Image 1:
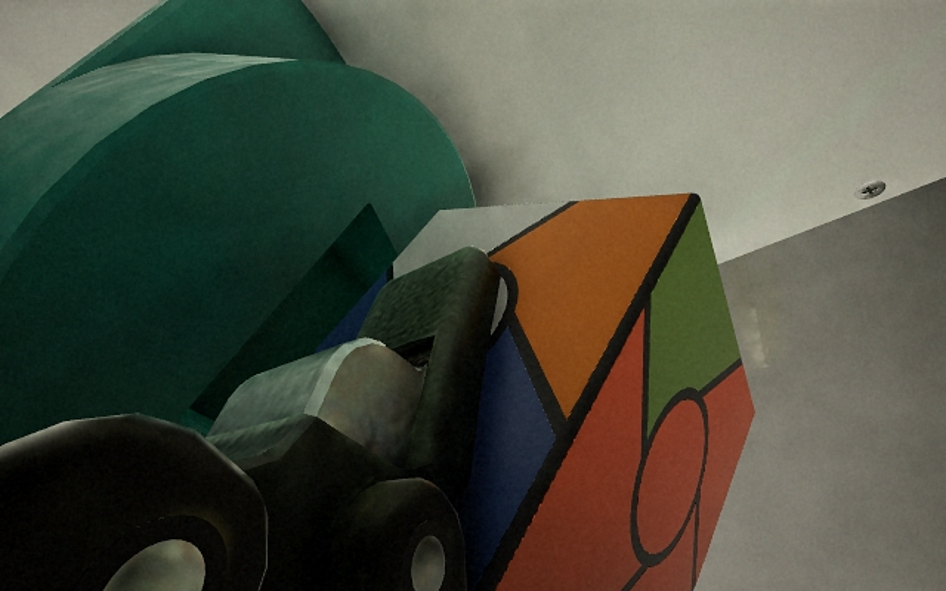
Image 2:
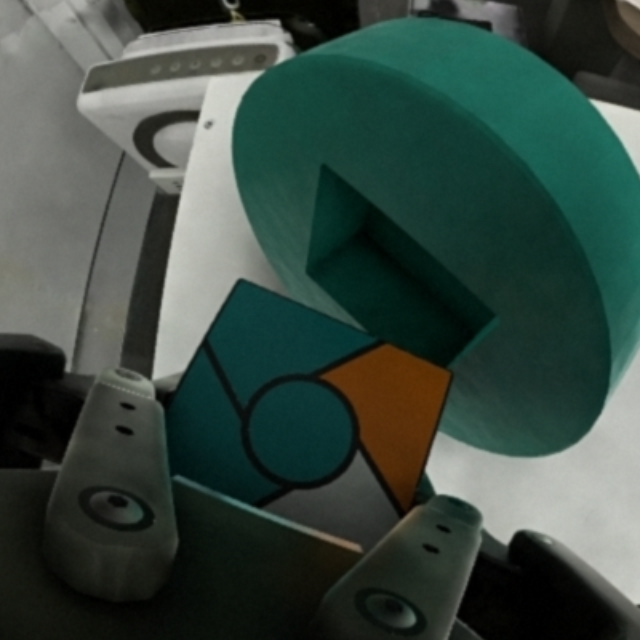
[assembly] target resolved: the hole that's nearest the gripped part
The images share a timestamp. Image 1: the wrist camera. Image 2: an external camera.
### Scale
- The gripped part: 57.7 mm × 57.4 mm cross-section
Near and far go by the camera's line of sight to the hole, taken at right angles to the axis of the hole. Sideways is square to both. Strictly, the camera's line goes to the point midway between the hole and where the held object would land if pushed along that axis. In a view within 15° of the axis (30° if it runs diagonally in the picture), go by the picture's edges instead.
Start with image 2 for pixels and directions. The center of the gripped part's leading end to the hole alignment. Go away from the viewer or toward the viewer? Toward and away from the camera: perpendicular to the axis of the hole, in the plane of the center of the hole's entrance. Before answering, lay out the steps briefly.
Image 2: leading end at (328, 366), hole at (382, 290)
Image 1: leading end at (434, 376), hole at (348, 360)
Let g be the gap along the axis, d the offset away from image 2's camera, and s the offset downward in image 2
s ≈ 5.9 mm
In image 2 it looks 26.4 mm out along the axis: 0.88 g + 0.47 d - 0.01 s = 26.4
In image 1 it looks -5.3 mm across the axis (down is positive): -0.92 d - 0.39 s = -5.3
Solving: g = 28.3 mm, d = 3.3 mm
=> toward
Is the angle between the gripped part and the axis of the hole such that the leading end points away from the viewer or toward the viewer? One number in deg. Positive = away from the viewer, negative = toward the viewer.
9
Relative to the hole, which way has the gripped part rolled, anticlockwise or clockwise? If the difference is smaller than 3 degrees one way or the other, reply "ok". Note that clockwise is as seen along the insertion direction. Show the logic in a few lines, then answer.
Across its leading end, its midline runs from (238, 327) to (417, 405)
Matched to the hole, that would run from (238, 327) to (418, 405)
So it's rolled about 1° clockwise
=> ok
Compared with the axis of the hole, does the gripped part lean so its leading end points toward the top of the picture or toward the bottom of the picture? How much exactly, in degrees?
21 degrees up
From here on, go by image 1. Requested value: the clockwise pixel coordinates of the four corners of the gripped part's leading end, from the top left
(438, 207), (540, 353), (430, 531), (253, 415)
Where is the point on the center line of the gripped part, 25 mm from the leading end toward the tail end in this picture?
(509, 407)
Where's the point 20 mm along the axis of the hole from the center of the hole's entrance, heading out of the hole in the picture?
(405, 387)
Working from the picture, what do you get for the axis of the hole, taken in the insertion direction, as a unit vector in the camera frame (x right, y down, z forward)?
[-0.86, -0.29, 0.43]
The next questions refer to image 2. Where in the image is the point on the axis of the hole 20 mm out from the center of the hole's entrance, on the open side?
(336, 331)
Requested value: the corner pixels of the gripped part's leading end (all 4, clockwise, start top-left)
(239, 274), (457, 370), (390, 430), (239, 363)
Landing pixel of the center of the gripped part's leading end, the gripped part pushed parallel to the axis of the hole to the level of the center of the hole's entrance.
(391, 307)
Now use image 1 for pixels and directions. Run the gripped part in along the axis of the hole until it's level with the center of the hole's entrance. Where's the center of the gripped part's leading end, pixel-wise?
(349, 338)
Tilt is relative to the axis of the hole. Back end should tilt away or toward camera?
away
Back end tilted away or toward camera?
toward
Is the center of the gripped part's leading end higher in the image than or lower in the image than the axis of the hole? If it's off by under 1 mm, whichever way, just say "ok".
higher
